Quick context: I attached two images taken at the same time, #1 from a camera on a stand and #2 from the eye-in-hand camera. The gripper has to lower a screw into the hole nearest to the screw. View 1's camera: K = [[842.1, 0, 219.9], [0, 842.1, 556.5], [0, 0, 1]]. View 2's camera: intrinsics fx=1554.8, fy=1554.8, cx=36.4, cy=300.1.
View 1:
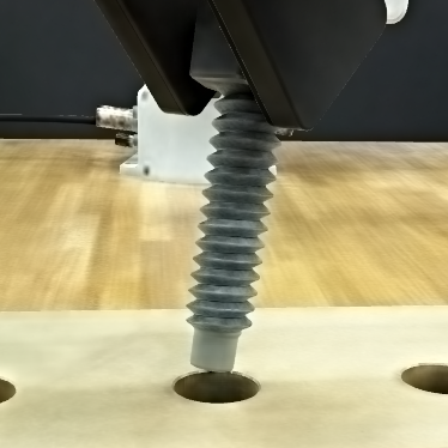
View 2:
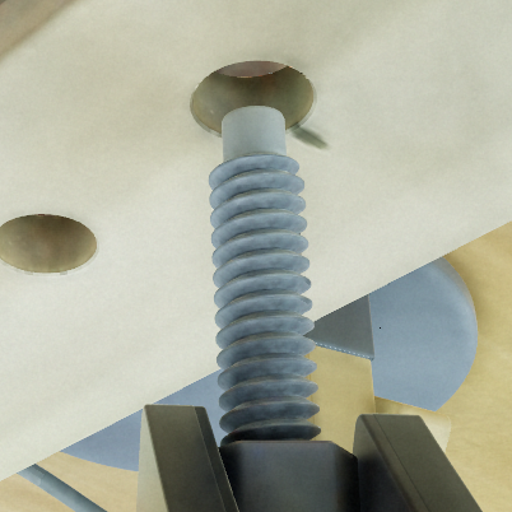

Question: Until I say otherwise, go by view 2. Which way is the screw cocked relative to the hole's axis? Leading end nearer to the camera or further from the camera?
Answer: nearer
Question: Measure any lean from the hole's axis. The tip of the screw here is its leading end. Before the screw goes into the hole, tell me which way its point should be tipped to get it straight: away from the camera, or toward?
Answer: Away
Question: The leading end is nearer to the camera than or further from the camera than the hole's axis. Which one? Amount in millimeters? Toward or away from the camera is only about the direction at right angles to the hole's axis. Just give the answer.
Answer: nearer, 2 mm
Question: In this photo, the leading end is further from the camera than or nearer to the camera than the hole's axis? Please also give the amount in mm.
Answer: nearer, 2 mm
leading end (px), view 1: (211, 368)
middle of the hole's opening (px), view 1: (216, 385)
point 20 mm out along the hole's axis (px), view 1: (217, 265)
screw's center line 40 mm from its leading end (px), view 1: (252, 98)
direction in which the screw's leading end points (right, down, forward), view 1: [-0.16, 0.92, 0.37]
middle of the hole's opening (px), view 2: (253, 102)
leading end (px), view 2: (252, 117)
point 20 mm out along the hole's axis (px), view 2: (261, 239)
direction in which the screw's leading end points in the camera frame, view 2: [-0.01, -0.95, 0.32]
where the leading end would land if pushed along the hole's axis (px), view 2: (251, 92)
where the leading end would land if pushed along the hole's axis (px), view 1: (210, 389)
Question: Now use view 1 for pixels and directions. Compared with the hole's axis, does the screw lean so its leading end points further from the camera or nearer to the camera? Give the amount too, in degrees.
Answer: nearer, 11.5 degrees
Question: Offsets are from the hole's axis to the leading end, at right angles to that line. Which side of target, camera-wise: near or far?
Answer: Near.
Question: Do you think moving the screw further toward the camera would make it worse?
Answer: Yes
